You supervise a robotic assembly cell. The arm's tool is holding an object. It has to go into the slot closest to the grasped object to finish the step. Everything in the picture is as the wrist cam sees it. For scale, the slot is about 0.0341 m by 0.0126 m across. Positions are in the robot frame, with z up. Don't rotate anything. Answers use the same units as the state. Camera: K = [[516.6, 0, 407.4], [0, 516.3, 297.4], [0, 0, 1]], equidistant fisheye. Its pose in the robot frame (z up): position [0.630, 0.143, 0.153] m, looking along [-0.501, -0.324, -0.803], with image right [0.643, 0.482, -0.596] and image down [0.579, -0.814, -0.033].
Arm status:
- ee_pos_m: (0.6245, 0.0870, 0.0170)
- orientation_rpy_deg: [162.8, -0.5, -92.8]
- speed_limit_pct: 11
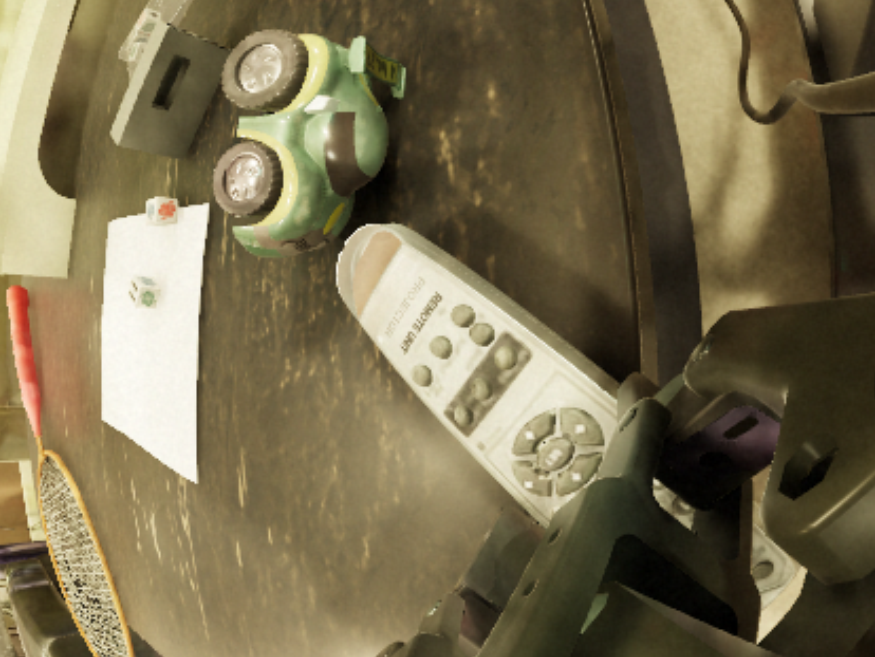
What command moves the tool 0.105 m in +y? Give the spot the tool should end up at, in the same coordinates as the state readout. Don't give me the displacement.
(0.6245, 0.1920, 0.0170)
